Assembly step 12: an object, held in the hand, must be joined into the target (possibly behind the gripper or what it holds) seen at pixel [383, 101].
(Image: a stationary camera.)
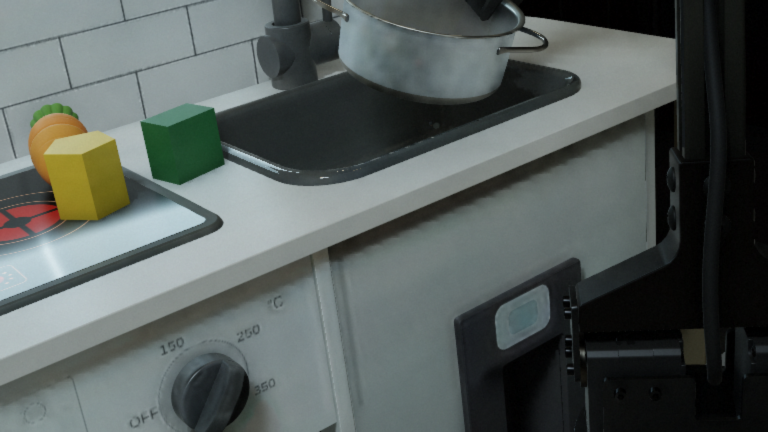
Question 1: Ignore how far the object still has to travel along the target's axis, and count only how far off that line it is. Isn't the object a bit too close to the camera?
Yes
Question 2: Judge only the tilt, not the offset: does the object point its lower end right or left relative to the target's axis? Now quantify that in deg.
left, 16°
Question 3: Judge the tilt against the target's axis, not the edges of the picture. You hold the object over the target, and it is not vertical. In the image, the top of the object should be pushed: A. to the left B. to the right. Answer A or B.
A
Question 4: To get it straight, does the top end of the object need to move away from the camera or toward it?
Away
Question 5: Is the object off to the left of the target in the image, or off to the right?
It's off to the right.
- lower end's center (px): (418, 74)
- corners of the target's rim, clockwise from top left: (182, 125), (429, 45), (586, 77), (317, 180)
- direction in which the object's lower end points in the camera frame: [-0.16, 0.85, 0.50]
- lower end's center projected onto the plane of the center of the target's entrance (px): (421, 102)
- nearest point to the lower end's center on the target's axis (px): (380, 74)
